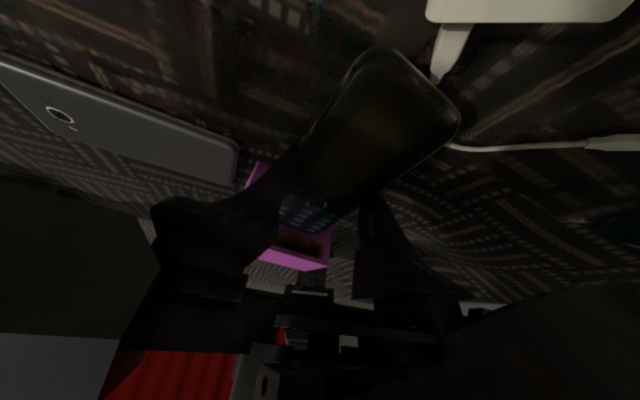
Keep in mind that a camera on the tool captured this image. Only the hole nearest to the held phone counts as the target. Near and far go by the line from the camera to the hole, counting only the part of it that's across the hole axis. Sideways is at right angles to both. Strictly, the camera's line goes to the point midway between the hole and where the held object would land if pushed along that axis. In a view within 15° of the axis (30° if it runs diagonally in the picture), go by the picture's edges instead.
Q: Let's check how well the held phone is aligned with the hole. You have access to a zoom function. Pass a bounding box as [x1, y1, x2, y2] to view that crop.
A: [200, 0, 560, 360]
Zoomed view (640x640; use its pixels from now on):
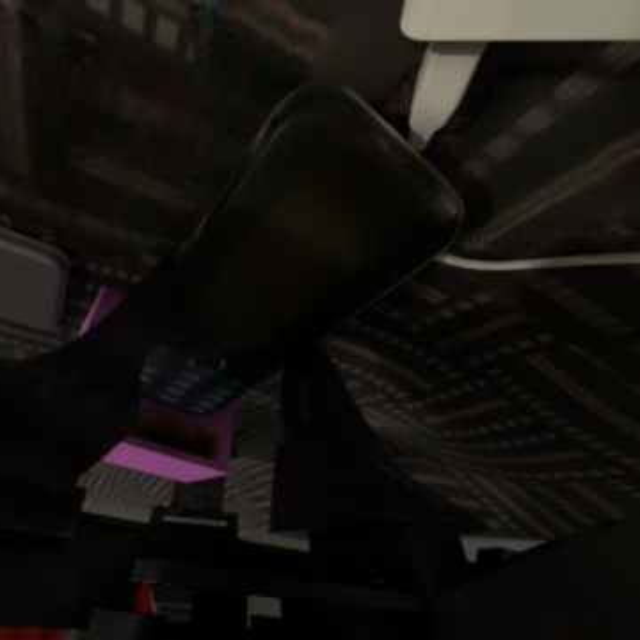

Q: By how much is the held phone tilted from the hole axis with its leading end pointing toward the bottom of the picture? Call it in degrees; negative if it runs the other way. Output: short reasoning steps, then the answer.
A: Leading end at (160, 395)
50 mm back along its center line: (210, 343)
If it were straight, that would be at (211, 358)
The difference has a component of 13.8 px toward the top of the picture
At about 2.5 px/mm, that's 13.8 / 2.5 = 5.5 mm
Its back end leans asin(5.5 / 50) = 6° that way, so its leading end points toward the bottom of the picture
=> +6

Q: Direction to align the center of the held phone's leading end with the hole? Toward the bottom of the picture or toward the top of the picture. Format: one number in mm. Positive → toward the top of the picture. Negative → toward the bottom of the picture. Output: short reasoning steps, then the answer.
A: Leading end at (160, 395), hole at (164, 430)
Gap along the axis ≈ 3.7 mm
Pushed straight in, it lands at (157, 397)
Its miss has a component of 32.5 px toward the top of the picture
Scale that way ≈ 1.97 px/mm
Offset = 32.5 / 1.97 = 16.5 mm
=> -16.5

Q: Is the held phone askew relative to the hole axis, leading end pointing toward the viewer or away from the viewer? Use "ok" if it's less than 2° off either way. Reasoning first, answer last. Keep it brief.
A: Leading end at (160, 395)
50 mm back along its center line: (210, 343)
If it were straight, that would be at (211, 358)
The difference has a component of 7.5 px away from the viewer
At about 1.91 px/mm, that's 7.5 / 1.91 = 3.9 mm
Its back end leans asin(3.9 / 50) = 4° that way, so its leading end points toward the viewer
=> Toward

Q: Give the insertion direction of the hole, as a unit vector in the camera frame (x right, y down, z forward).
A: [-0.53, 0.38, 0.76]

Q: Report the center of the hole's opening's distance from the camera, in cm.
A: 17.4 cm

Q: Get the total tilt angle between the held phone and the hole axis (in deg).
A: 8
